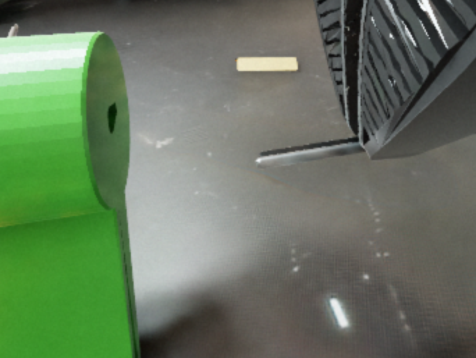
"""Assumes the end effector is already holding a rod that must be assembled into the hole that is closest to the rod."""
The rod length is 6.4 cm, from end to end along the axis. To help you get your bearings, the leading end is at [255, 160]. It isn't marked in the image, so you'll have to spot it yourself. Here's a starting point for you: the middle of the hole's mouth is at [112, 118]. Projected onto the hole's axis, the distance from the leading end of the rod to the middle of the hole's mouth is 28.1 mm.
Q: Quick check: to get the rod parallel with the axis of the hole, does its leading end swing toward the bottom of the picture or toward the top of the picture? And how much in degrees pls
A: 1° up
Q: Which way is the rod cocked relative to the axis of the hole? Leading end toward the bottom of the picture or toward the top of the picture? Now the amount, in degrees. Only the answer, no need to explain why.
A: 1° down
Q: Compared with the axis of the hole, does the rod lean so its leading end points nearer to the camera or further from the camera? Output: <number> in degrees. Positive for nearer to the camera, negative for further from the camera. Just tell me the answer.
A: -2
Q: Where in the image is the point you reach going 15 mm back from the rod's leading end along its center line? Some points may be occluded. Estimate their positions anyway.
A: [324, 150]
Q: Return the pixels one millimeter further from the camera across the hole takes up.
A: 1.2
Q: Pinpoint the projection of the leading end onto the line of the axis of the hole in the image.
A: [247, 103]
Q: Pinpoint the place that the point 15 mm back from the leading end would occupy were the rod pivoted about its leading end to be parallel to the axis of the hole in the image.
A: [324, 151]
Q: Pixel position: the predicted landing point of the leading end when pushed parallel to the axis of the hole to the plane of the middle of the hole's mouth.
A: [111, 180]
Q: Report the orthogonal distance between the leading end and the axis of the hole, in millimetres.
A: 12
